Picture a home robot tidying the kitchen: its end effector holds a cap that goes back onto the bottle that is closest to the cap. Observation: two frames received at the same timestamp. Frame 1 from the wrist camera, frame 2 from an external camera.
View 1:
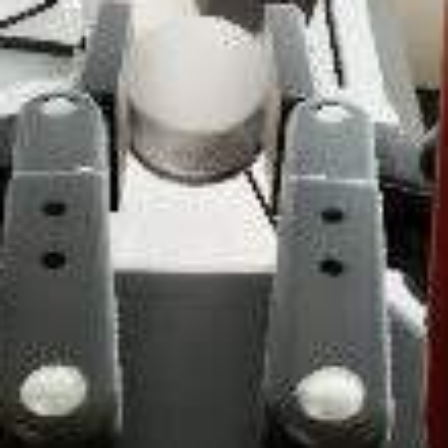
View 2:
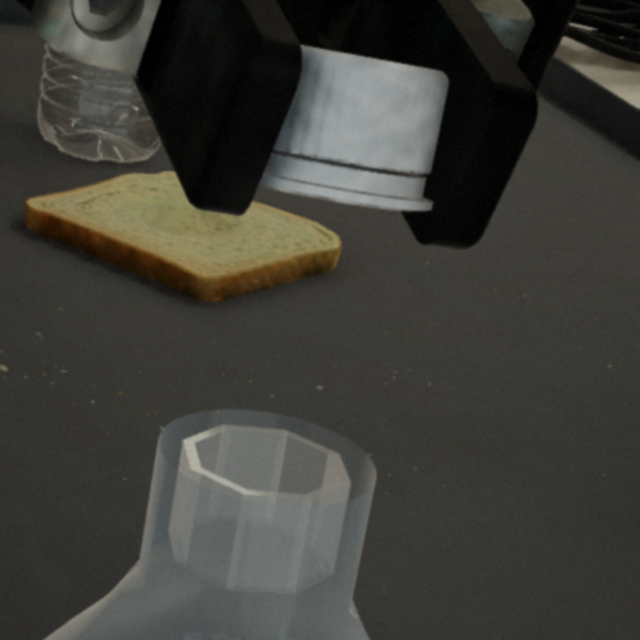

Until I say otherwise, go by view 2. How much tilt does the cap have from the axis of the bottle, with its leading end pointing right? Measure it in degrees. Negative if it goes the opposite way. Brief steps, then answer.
Leading end at (315, 191)
10 mm back along its center line: (332, 107)
If it were straight, that would be at (330, 110)
The difference has a component of 1.5 px right
At about 8.59 px/mm, that's 1.5 / 8.59 = 0.2 mm
Its back end leans asin(0.2 / 10) = 1° that way, so its leading end points left
Answer: -1
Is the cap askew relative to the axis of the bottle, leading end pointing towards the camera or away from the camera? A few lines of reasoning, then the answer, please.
If it were straight, the cap would be seen about 73° from end-on
It's seen about 86° from end-on
Its back end leans 86 - 73 = 13° away from the camera, so its leading end points towards the camera
Answer: Towards
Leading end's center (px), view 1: (195, 124)
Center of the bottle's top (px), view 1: (172, 244)
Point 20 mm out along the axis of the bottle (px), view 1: (184, 180)
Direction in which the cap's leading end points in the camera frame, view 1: [-0.06, 0.52, 0.85]
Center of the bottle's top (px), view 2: (266, 460)
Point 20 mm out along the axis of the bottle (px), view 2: (293, 312)
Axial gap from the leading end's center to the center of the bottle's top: 35.4 mm
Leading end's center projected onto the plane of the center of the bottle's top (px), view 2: (267, 461)
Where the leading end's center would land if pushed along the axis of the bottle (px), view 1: (172, 244)
